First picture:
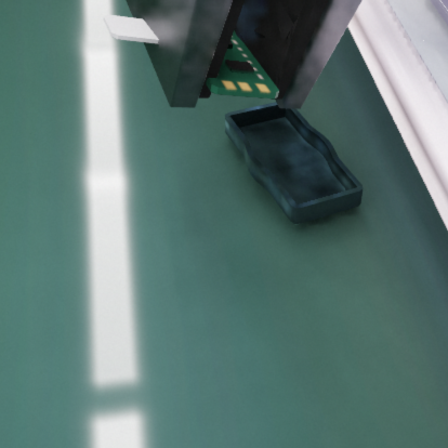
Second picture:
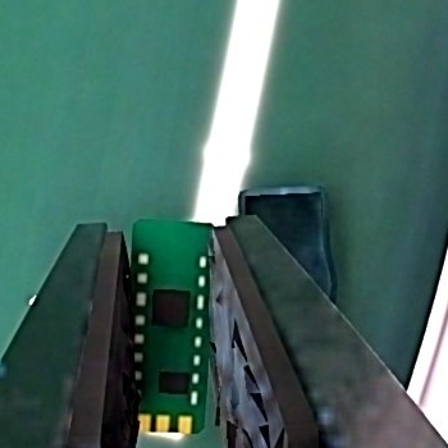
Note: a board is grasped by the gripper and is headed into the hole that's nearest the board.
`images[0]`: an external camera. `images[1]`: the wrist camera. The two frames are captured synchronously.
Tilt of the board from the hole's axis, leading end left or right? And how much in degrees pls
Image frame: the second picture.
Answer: left, 14 degrees

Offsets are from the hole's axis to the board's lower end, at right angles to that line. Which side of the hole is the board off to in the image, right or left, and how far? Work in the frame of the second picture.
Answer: Left, 15 mm

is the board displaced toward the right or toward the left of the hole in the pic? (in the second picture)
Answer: toward the left

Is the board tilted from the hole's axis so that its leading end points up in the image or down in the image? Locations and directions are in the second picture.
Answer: down

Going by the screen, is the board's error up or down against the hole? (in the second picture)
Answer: The error is down on the screen.

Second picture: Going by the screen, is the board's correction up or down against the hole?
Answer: The correction is up on the screen.
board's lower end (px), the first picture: (218, 56)
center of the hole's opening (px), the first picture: (291, 150)
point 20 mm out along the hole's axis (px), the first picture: (294, 56)
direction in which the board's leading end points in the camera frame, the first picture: [-0.27, 0.75, 0.60]
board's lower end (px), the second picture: (169, 328)
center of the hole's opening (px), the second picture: (286, 286)
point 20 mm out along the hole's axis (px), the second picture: (282, 309)
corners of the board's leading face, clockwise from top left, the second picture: (133, 218), (216, 223), (203, 431), (123, 427)
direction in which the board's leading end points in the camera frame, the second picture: [0.00, -0.03, 1.00]
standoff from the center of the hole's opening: 24 mm
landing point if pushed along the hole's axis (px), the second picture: (200, 297)
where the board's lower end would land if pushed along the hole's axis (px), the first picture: (224, 173)

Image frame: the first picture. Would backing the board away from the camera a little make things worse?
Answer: No

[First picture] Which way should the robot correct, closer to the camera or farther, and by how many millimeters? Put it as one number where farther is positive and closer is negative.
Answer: +8 mm

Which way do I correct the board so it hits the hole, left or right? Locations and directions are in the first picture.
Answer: right

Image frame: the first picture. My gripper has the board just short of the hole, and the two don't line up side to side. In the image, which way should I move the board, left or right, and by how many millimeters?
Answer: Right, 13 mm
